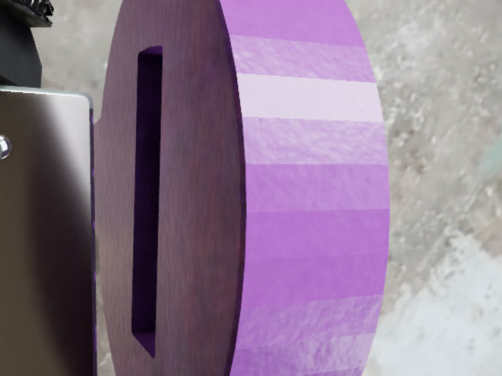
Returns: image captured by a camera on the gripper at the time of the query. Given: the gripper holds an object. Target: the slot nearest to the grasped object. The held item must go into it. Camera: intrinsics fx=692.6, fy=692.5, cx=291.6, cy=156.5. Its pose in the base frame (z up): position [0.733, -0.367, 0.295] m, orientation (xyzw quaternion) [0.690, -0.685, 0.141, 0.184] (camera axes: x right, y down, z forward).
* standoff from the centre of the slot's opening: 16 mm
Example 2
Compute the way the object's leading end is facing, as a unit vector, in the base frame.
[-0.04, -0.98, -0.21]
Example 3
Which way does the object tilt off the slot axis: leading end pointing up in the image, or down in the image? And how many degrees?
up, 0.6°
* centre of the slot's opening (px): [145, 197]
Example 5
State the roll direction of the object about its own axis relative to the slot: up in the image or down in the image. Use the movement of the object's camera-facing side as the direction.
up
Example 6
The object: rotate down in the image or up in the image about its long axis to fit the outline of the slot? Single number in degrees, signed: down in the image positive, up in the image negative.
7.8
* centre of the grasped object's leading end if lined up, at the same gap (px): [87, 198]
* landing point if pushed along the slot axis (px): [144, 241]
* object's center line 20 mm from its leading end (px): [8, 248]
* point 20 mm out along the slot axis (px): [70, 198]
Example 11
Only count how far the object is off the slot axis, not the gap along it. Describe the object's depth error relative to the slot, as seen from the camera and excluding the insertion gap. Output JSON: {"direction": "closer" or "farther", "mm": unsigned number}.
{"direction": "farther", "mm": 3}
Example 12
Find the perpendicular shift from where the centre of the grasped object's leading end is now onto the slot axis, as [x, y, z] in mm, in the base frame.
[12.3, -0.2, 0.9]
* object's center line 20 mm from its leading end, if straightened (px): [5, 247]
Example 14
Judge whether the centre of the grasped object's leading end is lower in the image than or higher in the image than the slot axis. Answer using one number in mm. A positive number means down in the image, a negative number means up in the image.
12
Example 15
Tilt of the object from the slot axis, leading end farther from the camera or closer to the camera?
farther
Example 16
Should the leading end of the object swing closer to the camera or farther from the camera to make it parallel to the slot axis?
closer
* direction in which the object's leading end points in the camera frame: [0.78, 0.02, 0.63]
